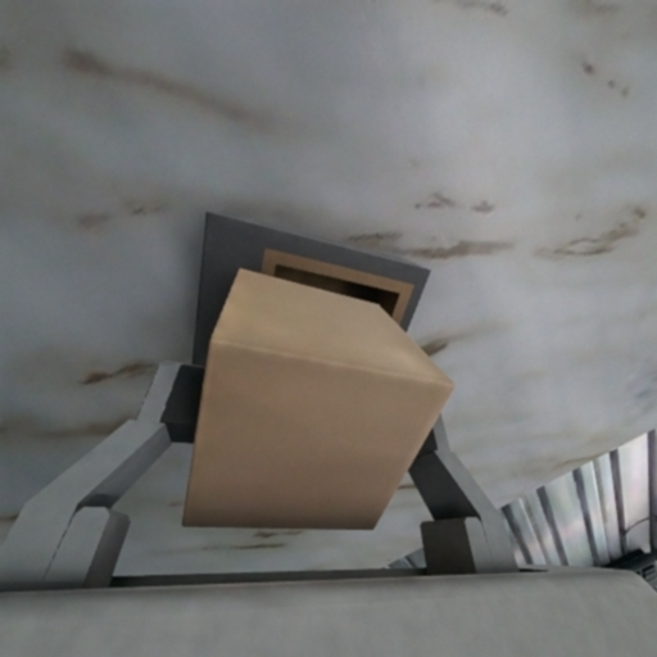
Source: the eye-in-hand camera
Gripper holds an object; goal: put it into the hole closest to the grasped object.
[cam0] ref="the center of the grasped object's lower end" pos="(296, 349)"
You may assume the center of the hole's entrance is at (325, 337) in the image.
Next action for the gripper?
Roll the object 2° counterclockwise, as seen from its back end. Shift the object 15.0 mm right and 5.0 mm farther from the camera. Then push it straight in.

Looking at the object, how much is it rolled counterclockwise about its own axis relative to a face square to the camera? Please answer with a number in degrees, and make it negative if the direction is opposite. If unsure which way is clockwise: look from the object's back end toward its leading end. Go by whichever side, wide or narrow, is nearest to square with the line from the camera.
-20
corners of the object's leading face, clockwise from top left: (239, 267), (379, 303), (338, 409), (216, 392)
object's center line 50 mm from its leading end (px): (305, 431)
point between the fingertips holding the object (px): (311, 387)
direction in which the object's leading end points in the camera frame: [-0.16, -0.42, 0.89]
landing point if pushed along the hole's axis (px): (294, 334)
